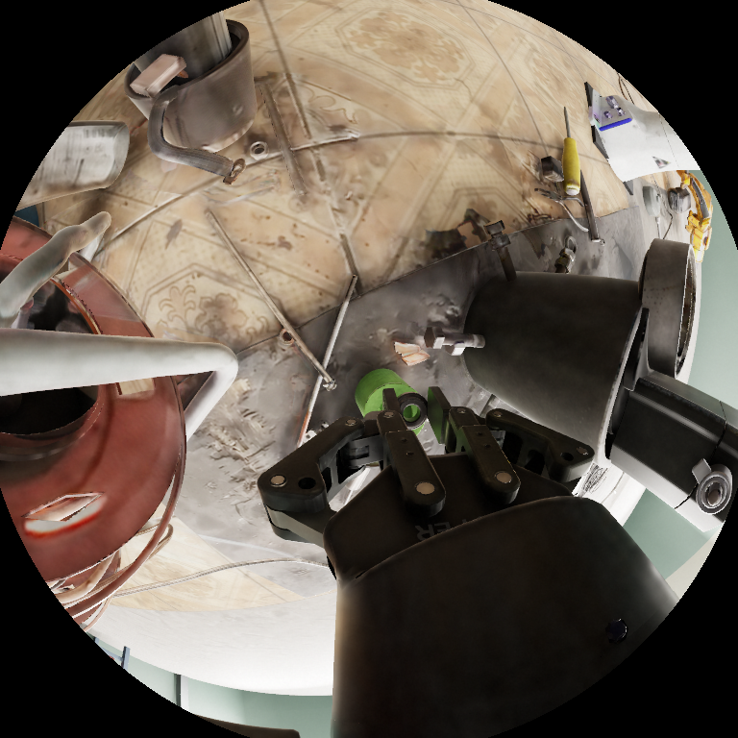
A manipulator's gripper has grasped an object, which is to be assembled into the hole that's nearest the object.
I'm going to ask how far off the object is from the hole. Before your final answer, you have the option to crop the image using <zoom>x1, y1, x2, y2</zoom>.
<zoom>340, 350, 460, 470</zoom>
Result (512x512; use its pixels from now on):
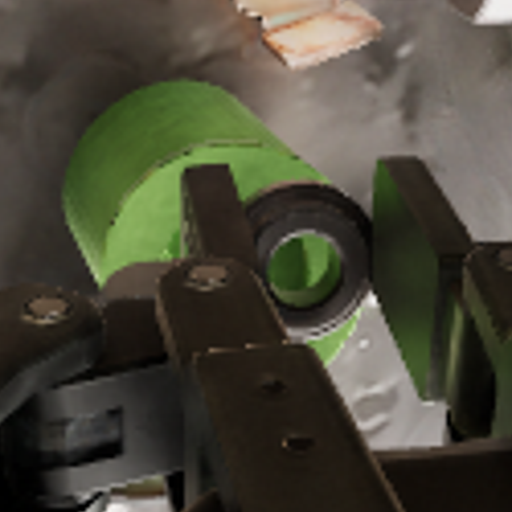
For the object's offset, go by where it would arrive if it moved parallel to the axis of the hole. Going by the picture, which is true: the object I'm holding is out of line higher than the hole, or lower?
higher
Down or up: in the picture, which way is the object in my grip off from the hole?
up
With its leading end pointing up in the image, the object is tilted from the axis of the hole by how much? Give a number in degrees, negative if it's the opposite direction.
3.8
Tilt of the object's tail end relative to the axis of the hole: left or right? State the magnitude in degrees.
2.6° right
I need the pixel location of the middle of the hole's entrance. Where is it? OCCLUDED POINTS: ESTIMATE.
(234,277)
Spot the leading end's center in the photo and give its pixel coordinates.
(294,256)
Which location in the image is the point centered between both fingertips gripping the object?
(299,219)
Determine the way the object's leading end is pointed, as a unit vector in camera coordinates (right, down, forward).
[-0.02, -0.07, 1.00]
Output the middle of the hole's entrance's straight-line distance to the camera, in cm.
19.4 cm
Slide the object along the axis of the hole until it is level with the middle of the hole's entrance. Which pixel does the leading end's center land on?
(284,243)
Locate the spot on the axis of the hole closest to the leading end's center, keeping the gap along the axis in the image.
(240,292)
